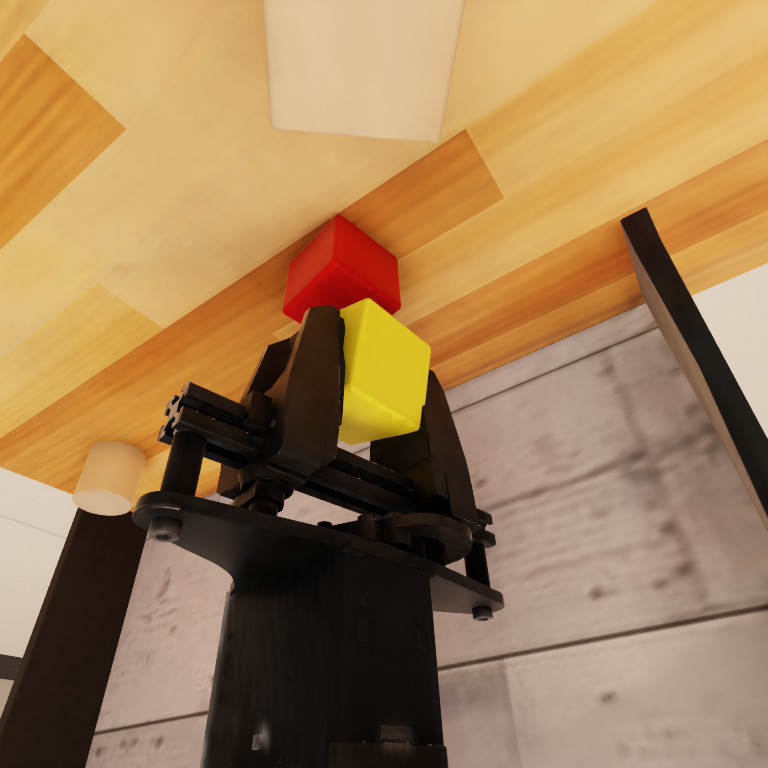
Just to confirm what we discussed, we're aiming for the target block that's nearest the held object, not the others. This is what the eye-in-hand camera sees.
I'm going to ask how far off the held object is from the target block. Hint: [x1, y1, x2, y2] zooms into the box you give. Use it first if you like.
[210, 160, 510, 460]
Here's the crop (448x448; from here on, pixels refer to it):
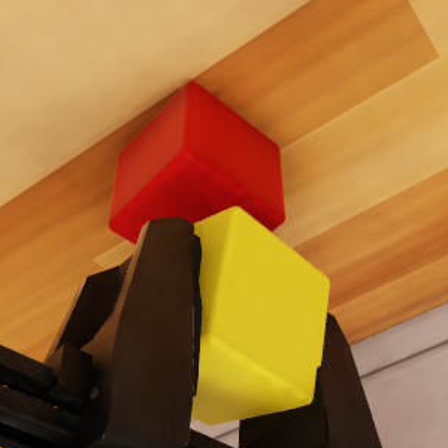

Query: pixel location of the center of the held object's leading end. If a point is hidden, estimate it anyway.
[233, 262]

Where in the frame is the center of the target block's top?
[196, 226]

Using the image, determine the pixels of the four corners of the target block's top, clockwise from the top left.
[105, 230], [187, 151], [288, 222], [205, 289]

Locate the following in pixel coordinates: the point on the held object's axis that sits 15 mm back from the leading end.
[222, 325]

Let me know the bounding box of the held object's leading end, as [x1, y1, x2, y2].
[133, 200, 333, 311]

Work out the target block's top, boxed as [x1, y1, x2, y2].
[105, 151, 288, 289]

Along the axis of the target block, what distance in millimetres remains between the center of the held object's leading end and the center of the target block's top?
17.4 mm

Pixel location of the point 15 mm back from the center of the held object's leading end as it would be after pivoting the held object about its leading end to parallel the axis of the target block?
[234, 316]

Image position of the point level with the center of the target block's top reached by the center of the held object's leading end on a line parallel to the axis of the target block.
[232, 207]

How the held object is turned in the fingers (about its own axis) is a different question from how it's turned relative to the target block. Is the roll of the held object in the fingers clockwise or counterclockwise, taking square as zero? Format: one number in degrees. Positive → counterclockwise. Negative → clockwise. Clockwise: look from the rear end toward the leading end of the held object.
-6.4

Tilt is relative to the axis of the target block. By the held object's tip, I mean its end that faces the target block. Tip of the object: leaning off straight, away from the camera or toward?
Toward

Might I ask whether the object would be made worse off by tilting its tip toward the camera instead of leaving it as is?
Yes

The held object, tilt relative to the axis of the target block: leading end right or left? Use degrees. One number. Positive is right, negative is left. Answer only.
9.3

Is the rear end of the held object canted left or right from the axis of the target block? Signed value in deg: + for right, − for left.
-9.3

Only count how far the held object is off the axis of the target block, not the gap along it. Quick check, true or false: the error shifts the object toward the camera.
True

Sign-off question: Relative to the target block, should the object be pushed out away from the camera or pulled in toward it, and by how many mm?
Out away from the camera, 5.9 mm

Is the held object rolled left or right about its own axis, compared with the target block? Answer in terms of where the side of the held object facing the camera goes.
right

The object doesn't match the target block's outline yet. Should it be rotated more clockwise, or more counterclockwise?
It should be rotated more counterclockwise.
